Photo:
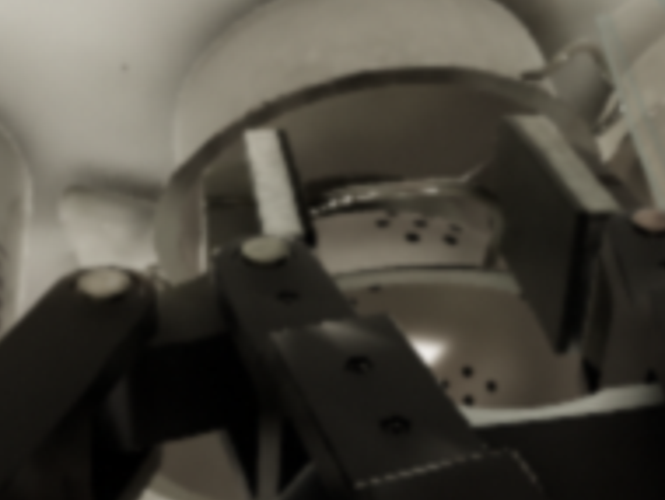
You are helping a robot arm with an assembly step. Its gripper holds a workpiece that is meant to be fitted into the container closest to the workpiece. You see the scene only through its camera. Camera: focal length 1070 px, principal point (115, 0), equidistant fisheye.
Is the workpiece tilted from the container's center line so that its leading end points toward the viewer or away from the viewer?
Away
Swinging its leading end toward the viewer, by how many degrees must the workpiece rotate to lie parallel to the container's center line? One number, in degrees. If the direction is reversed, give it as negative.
3
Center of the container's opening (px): (382, 229)
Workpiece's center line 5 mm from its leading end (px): (342, 277)
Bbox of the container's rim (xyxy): [175, 86, 582, 334]
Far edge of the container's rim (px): (394, 330)
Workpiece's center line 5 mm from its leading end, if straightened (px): (342, 278)
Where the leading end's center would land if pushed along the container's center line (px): (337, 238)
